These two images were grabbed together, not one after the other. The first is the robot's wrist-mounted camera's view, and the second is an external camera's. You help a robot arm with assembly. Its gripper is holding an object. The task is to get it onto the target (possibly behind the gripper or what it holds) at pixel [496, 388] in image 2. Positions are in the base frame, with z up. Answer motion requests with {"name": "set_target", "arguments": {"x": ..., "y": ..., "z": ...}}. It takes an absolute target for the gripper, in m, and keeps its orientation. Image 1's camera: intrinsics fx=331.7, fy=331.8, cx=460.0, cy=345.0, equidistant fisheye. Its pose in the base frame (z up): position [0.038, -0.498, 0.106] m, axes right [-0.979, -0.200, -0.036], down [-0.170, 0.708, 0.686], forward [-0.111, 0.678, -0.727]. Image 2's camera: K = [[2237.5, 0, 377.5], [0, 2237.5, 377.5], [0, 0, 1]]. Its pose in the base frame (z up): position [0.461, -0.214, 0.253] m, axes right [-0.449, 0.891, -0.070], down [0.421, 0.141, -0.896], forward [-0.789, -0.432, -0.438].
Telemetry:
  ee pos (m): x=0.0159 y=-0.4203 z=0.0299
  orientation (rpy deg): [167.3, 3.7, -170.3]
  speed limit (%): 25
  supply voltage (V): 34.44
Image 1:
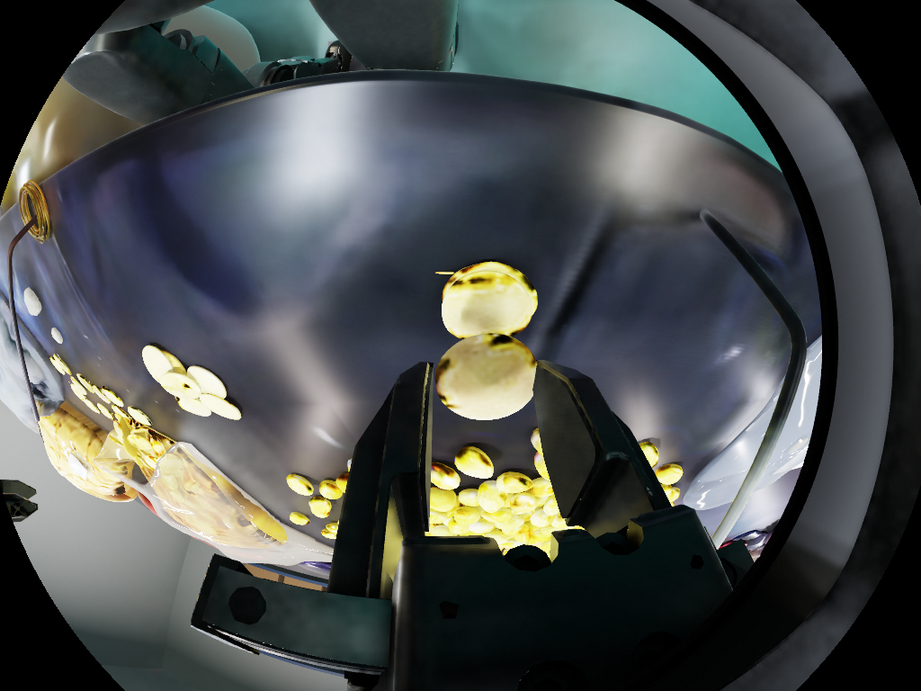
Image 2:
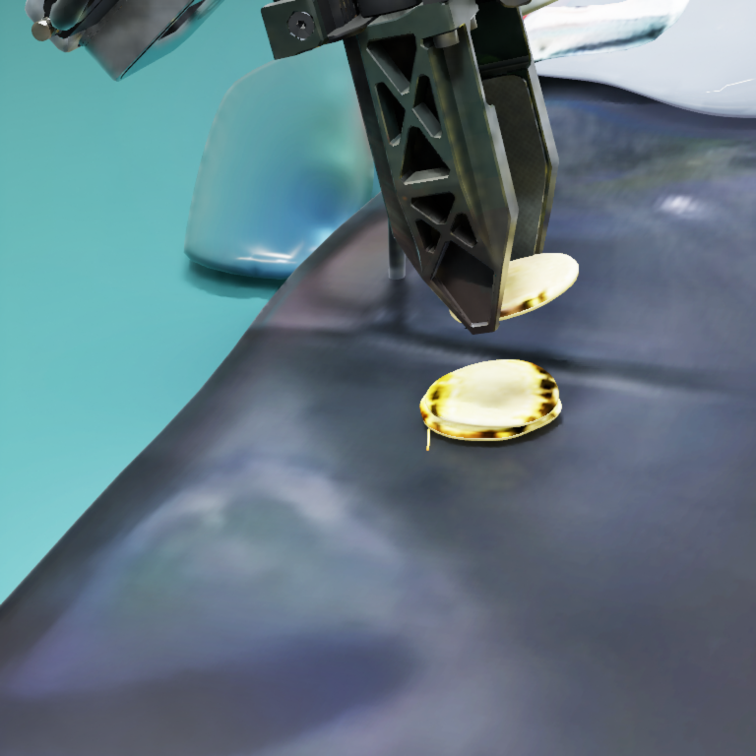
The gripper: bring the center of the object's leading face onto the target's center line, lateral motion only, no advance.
{"name": "set_target", "arguments": {"x": 0.0173, "y": -0.4262, "z": 0.0299}}

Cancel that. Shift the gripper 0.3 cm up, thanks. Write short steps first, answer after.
Now at x=0.0159 y=-0.4203 z=0.0299
Move by x=0.0000 y=0.0000 z=0.0030
x: 0.0159 + 0.0000 = 0.0159
y: -0.4203 + 0.0000 = -0.4203
z: 0.0299 + 0.0030 = 0.0329
Answer: {"name": "set_target", "arguments": {"x": 0.0159, "y": -0.4203, "z": 0.0329}}
